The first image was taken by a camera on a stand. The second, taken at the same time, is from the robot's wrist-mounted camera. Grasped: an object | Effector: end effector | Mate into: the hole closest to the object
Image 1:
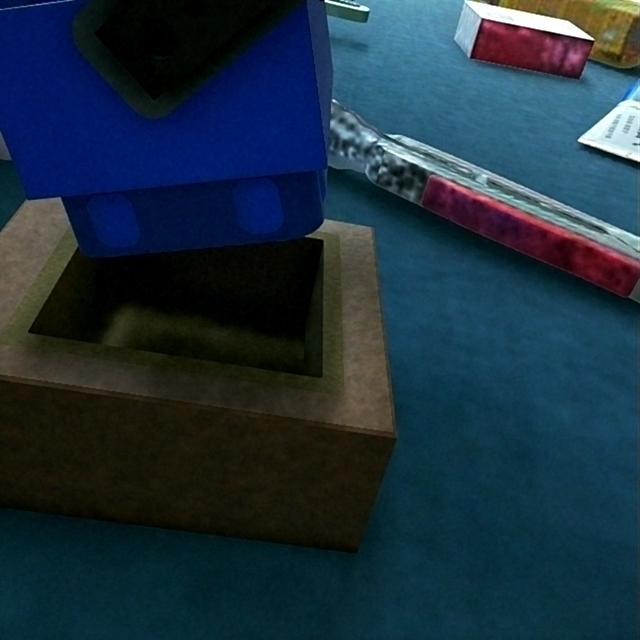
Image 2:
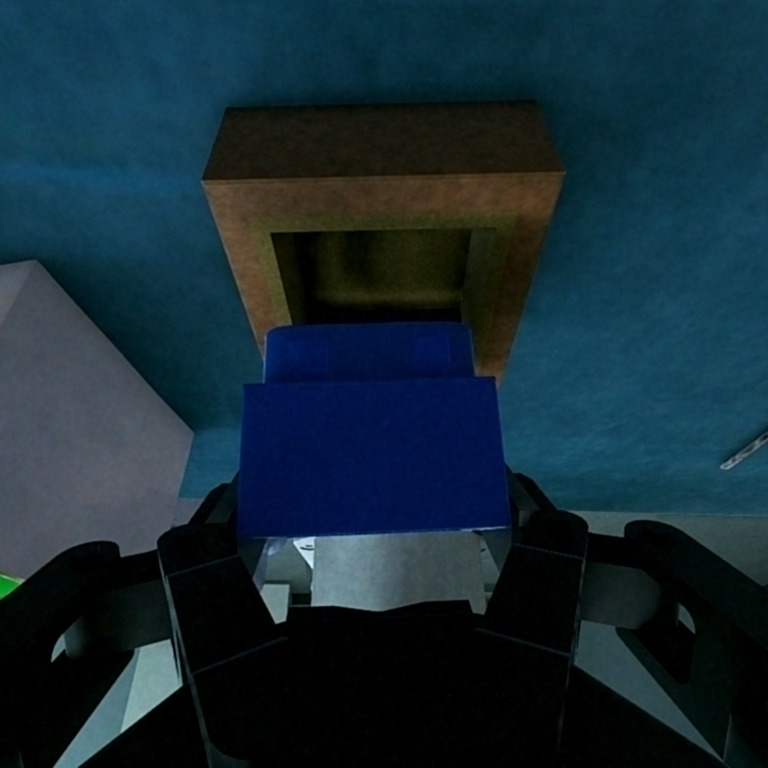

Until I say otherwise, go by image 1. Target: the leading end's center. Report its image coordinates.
x=215, y=192

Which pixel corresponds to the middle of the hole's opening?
x=199, y=278

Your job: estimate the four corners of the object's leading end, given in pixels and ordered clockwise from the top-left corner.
x=133, y=158, x=329, y=137, x=323, y=237, x=71, y=261

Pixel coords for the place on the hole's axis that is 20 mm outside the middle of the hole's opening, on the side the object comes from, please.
x=206, y=212

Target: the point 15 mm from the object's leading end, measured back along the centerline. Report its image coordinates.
x=201, y=136

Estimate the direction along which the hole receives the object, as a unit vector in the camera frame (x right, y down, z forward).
[-0.19, 0.80, 0.56]

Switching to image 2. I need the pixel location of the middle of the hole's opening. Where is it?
x=384, y=309

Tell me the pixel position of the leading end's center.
x=369, y=359

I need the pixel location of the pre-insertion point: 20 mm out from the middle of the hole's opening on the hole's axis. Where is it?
x=386, y=353

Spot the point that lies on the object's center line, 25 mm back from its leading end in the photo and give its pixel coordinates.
x=371, y=435

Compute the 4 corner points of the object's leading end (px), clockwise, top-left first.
x=259, y=325, x=475, y=319, x=445, y=383, x=293, y=388

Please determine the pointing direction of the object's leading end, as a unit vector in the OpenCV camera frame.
[-0.04, -0.95, 0.30]

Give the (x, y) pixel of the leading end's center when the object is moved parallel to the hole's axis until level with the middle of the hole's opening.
x=369, y=308

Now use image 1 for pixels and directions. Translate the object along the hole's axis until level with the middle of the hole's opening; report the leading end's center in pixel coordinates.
x=206, y=268

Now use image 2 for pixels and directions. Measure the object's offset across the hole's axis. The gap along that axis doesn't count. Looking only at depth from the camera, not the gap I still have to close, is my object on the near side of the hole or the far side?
It's on the near side.

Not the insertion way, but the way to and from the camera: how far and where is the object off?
1 mm too close to the camera

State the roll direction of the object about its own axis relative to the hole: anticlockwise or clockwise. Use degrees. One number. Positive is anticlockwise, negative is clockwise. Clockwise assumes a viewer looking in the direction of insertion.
-1

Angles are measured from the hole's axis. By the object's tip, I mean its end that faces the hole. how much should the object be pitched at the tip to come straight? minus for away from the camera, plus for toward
-18°
